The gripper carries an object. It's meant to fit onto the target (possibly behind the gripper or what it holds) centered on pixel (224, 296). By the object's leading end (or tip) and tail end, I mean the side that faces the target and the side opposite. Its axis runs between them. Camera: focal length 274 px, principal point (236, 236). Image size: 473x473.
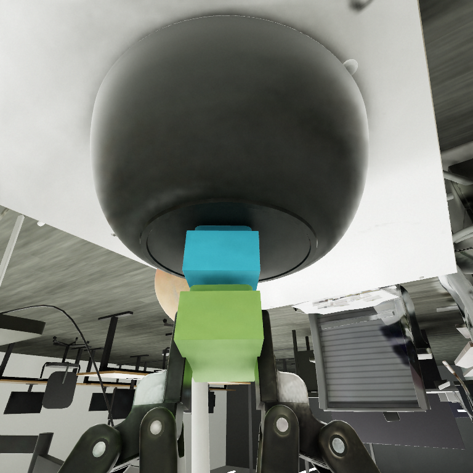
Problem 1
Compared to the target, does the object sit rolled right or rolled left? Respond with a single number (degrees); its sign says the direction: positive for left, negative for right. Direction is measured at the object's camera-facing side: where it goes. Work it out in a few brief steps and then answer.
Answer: Across its leading end, its midline runs from (196, 314) to (250, 313)
Matched to the target, that would run from (196, 314) to (250, 313)
So it's rolled about 0°
Answer: 0

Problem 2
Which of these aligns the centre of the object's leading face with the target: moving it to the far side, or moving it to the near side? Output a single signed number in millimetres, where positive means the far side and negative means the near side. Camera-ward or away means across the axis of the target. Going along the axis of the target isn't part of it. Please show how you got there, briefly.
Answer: Leading end at (223, 313), target at (224, 296)
Gap along the axis ≈ 8.5 mm
Pushed straight on, it lands at (223, 297)
Its miss has a component of 1.1 px to the far side
Scale that way ≈ 0.63 px/mm
Offset = 1.1 / 0.63 = 1.7 mm
Answer: -1.7

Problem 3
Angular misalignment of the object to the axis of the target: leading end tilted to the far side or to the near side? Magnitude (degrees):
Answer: 9° to the far side

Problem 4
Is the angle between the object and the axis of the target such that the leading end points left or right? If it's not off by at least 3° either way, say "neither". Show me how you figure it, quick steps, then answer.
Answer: Leading end at (223, 313)
20 mm back along its center line: (222, 355)
If it were straight, that would be at (222, 357)
The difference has a component of 0.4 px right
At about 2.19 px/mm, that's 0.4 / 2.19 = 0.2 mm
Its tail end leans asin(0.2 / 20) = 1° that way, so its leading end points left
Answer: neither
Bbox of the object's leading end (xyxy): [188, 283, 252, 335]
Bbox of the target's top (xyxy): [181, 270, 260, 313]
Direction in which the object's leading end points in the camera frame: [-0.01, -0.77, 0.64]
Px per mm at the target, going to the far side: 0.6
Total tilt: 9°
